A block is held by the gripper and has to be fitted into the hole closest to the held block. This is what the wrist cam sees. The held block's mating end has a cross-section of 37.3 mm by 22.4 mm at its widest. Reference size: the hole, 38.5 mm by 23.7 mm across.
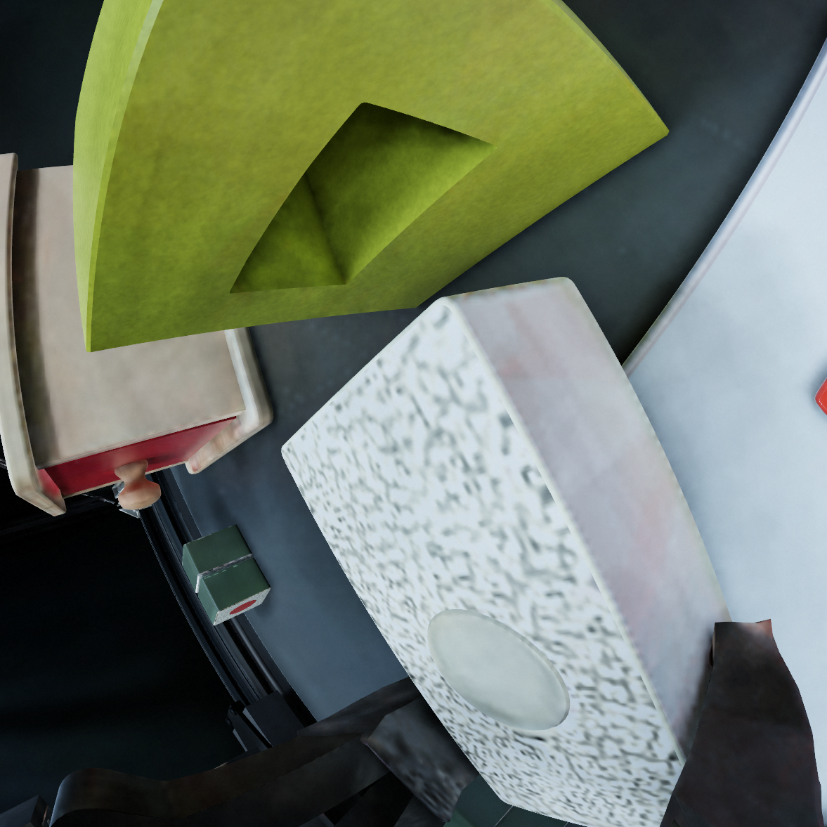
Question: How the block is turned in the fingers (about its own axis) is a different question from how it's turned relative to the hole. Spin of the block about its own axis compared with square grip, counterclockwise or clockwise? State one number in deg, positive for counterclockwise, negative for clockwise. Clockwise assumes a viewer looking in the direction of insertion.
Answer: 0

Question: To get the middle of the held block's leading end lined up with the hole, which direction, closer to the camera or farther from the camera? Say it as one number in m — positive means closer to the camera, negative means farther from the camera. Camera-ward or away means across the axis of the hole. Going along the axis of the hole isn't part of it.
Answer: -0.0036

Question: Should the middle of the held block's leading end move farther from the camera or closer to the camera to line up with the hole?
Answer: farther

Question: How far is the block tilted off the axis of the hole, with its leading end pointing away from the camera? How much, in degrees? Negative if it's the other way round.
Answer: 0

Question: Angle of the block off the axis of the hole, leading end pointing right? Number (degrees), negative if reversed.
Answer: -7

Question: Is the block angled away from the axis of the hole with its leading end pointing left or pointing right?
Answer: left

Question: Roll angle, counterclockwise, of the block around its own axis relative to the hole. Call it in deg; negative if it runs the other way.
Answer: 1
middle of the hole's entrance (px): (350, 219)
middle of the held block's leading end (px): (408, 366)
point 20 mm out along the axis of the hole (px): (401, 348)
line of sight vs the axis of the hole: 60°
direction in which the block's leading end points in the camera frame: [-0.48, -0.87, 0.11]
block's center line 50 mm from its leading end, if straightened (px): (553, 716)
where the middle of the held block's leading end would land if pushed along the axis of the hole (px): (344, 207)
